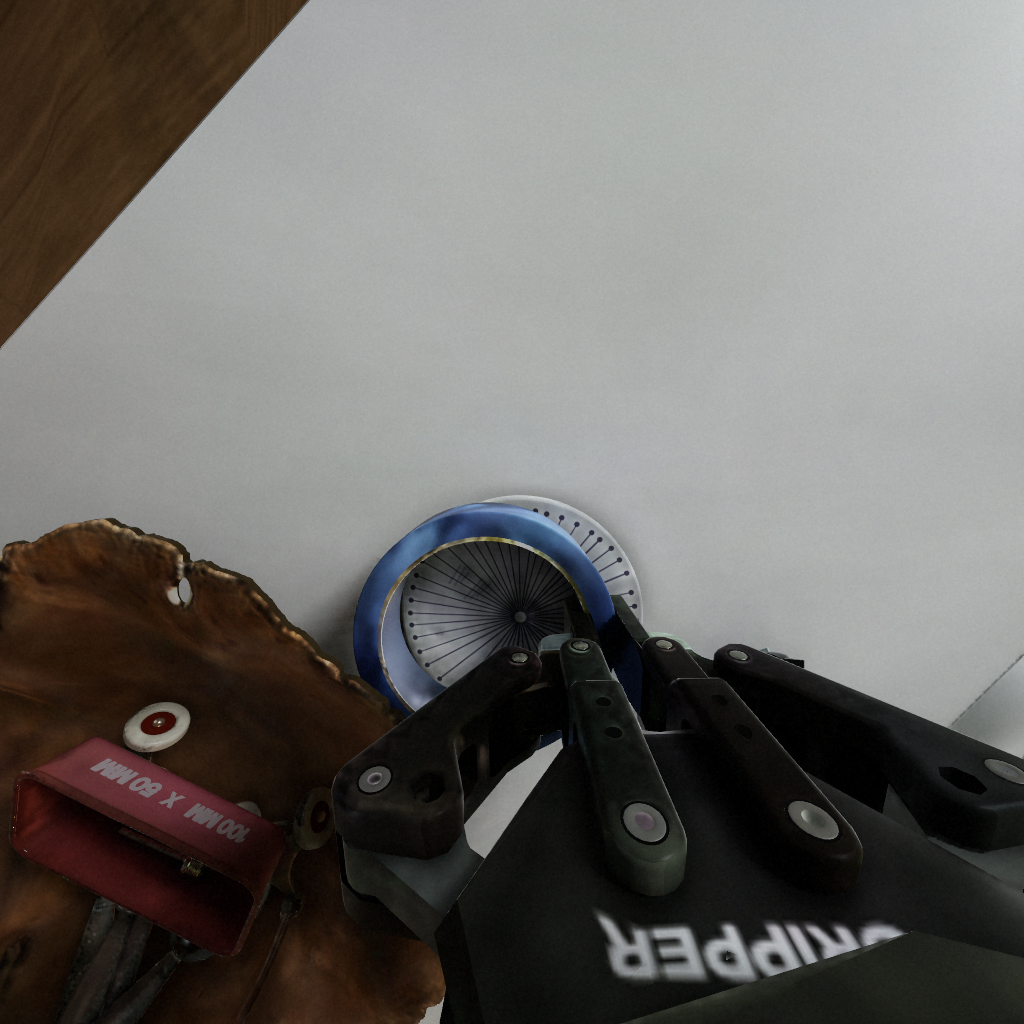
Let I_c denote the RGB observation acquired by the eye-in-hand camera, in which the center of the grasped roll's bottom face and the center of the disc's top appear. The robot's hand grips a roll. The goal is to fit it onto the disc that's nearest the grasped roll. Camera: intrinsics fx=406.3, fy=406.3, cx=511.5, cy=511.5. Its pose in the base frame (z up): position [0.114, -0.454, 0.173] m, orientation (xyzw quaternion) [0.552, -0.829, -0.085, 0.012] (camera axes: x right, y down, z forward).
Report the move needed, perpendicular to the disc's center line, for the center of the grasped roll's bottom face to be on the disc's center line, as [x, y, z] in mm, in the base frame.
[-7.3, -10.8, 0.0]

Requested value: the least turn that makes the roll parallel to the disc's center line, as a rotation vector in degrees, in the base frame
[-4, 2, 0]

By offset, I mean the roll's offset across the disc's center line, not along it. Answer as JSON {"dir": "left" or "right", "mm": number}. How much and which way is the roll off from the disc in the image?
{"dir": "left", "mm": 13.0}

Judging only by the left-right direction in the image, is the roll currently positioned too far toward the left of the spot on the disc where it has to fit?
Yes

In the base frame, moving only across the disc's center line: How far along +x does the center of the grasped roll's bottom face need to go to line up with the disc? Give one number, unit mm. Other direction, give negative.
-7.3

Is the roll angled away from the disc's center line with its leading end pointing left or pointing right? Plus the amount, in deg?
Left, 4°

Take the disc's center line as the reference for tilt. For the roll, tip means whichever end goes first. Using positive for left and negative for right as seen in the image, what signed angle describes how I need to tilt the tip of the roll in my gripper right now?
-4°

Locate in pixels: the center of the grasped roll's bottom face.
(488, 615)

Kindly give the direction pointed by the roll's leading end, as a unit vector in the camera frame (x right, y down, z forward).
[-0.01, -0.15, 0.99]

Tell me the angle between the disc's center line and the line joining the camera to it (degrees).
24°

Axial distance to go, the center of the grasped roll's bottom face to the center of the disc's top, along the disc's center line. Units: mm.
4.7 mm

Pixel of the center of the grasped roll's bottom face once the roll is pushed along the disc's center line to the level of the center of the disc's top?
(489, 610)

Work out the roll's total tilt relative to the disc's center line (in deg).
5°
